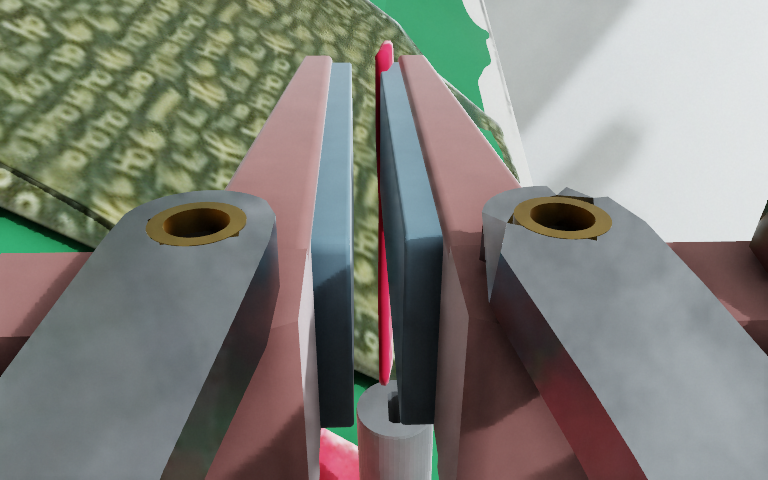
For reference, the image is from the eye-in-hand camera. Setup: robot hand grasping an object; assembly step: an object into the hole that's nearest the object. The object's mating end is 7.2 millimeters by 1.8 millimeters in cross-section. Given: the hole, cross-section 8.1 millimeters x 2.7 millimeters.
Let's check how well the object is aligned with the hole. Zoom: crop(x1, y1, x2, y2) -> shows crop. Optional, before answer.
crop(280, 180, 520, 420)
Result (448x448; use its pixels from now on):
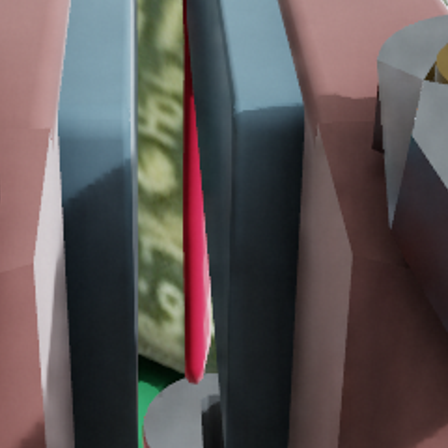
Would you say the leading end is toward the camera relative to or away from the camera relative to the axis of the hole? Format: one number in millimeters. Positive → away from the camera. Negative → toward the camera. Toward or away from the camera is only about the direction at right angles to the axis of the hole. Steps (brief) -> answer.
Leading end at [197, 367], hole at [214, 423]
Gap along the axis ≈ 3.3 mm
Pushed straight in, it lands at [198, 391]
Its miss has a component of 32.7 px away from the camera
Scale that way ≈ 7.12 px/mm
Offset = 32.7 / 7.12 = 4.6 mm
So: 4.6
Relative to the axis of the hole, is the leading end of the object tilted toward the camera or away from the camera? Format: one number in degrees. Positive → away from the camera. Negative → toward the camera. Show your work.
Leading end at [197, 367]
20 mm back along its center line: [198, 197]
If it were straight, that would be at [195, 210]
The difference has a component of 13.6 px away from the camera
At about 6.24 px/mm, that's 13.6 / 6.24 = 2.2 mm
Its rear end leans asin(2.2 / 20) = 6° that way, so its leading end points toward the camera
So: -6
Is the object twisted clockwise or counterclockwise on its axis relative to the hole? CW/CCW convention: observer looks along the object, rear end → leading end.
clockwise
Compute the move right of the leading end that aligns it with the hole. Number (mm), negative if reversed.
1.7
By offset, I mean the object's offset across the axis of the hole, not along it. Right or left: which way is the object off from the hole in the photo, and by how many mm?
Left, 1.7 mm
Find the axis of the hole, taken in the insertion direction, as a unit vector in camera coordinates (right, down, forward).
[0.01, 0.85, 0.53]
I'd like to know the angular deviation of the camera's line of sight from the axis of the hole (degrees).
44
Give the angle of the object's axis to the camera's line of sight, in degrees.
53
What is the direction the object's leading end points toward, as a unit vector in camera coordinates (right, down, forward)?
[0.00, 0.90, 0.44]
